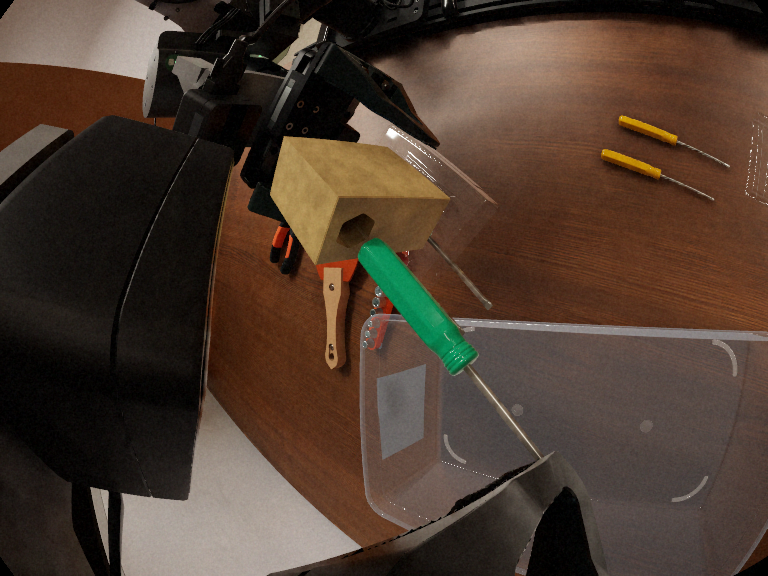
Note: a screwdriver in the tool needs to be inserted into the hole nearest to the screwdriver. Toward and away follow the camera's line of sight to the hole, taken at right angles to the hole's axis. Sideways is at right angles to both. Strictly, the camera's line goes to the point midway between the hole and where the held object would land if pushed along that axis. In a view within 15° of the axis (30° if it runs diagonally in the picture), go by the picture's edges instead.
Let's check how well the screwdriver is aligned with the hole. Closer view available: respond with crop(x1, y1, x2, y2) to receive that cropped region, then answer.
crop(290, 150, 480, 340)
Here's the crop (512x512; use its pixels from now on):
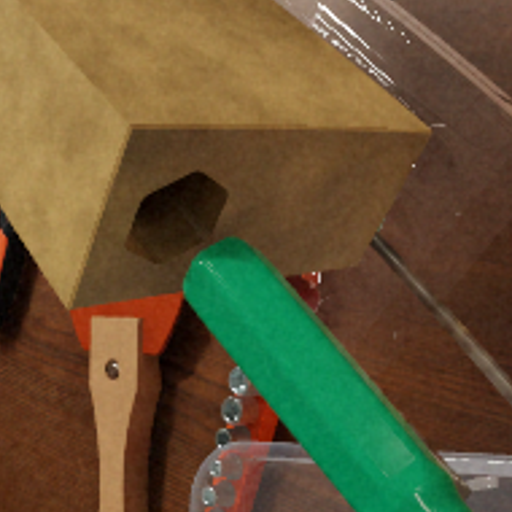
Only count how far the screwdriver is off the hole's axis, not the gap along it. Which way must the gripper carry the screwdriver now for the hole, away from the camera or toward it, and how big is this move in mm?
Toward the camera, 1.8 mm.
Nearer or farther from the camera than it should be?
farther
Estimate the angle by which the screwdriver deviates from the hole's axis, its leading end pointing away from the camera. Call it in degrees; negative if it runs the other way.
-1
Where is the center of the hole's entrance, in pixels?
[177, 219]
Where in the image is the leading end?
[212, 261]
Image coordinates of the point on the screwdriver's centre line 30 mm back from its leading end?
[352, 431]
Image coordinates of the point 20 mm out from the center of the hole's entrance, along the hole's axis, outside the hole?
[261, 320]
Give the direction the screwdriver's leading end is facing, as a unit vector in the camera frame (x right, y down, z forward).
[-0.56, -0.71, 0.44]
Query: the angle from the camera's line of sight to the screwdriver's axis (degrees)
57 degrees
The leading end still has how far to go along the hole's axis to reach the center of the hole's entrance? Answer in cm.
0.76 cm
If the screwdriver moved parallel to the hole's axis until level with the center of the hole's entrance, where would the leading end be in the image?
[182, 225]
